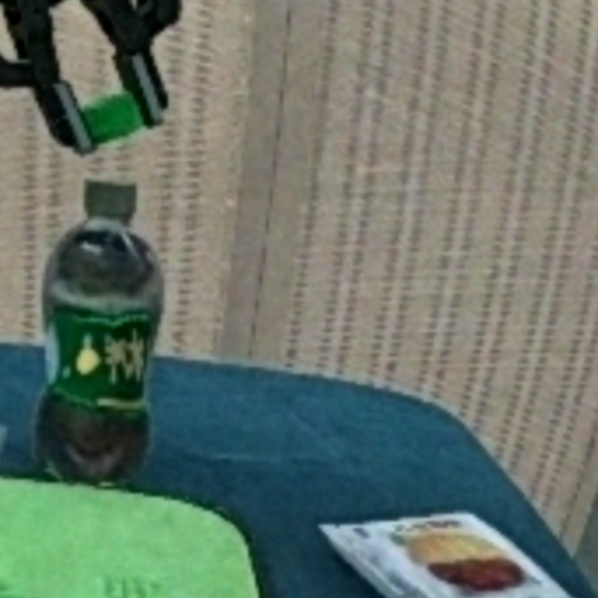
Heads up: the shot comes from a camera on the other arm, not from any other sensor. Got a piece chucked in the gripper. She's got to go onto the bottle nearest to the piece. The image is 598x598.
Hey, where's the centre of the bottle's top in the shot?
(111, 180)
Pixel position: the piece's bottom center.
(115, 134)
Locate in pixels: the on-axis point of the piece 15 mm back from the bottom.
(103, 107)
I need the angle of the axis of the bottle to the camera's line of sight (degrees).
83.8°
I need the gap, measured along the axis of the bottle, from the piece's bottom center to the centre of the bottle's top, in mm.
23 mm
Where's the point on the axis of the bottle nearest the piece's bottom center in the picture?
(114, 134)
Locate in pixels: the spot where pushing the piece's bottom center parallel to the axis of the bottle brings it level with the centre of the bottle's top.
(112, 180)
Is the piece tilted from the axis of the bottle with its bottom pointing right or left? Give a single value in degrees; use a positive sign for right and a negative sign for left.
25.5
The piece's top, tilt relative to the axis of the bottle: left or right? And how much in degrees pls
left, 25.5°
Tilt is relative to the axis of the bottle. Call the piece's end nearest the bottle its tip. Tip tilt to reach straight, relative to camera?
6.4° toward the camera.
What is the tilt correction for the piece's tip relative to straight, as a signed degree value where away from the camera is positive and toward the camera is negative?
-6.4°
